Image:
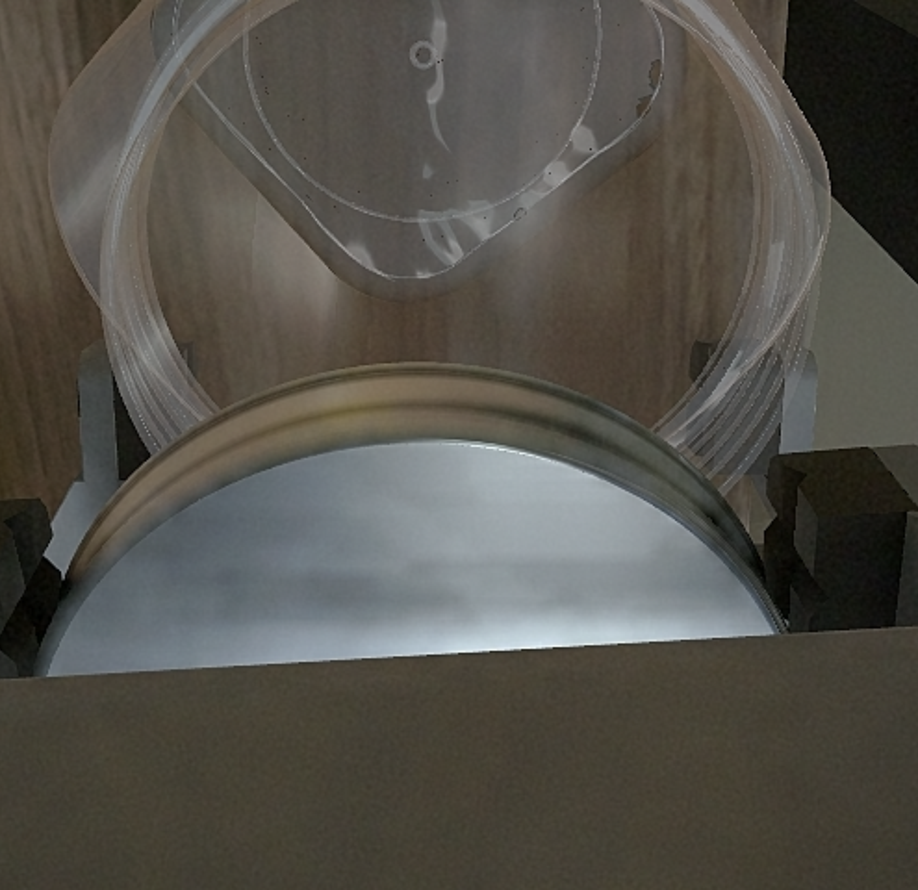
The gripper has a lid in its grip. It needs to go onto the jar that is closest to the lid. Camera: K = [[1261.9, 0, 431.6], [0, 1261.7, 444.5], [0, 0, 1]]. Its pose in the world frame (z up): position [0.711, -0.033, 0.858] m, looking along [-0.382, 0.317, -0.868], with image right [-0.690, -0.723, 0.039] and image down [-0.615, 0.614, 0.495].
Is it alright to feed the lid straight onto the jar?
No. Tilt the lid's back end 4° away from the viewer, pivoting on its leading end. Shift the lid 8.4 mm to the right and 41.8 mm toward the viewer. Then slide it straight on.
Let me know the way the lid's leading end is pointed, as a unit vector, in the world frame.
[-0.07, 0.04, -1.00]
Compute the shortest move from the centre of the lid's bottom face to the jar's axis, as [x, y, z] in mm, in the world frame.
[26.9, -33.1, 0.0]
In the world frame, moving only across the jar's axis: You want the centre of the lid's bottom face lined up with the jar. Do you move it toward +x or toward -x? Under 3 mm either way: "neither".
+x
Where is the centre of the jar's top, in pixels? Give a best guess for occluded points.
(463, 323)
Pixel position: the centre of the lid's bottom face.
(417, 698)
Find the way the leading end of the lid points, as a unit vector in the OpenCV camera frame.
[-0.02, -0.43, 0.90]
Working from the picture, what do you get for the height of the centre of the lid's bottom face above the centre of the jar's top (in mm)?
10.6
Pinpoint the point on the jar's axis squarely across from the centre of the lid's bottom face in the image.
(469, 367)
